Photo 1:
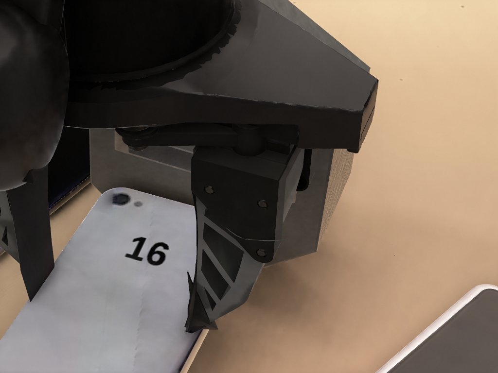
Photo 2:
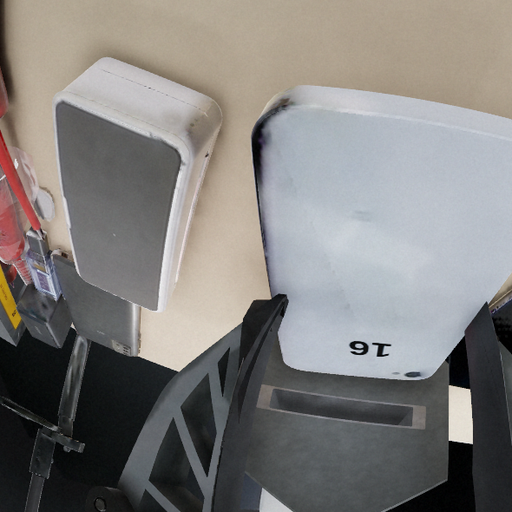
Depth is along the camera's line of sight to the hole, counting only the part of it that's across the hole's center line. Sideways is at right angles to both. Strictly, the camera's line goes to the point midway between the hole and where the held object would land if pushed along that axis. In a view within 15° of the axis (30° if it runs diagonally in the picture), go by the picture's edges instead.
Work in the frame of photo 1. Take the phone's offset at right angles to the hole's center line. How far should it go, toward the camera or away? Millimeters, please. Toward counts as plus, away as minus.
+16 mm

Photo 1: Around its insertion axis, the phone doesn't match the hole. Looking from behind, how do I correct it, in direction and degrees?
Clockwise by 3°
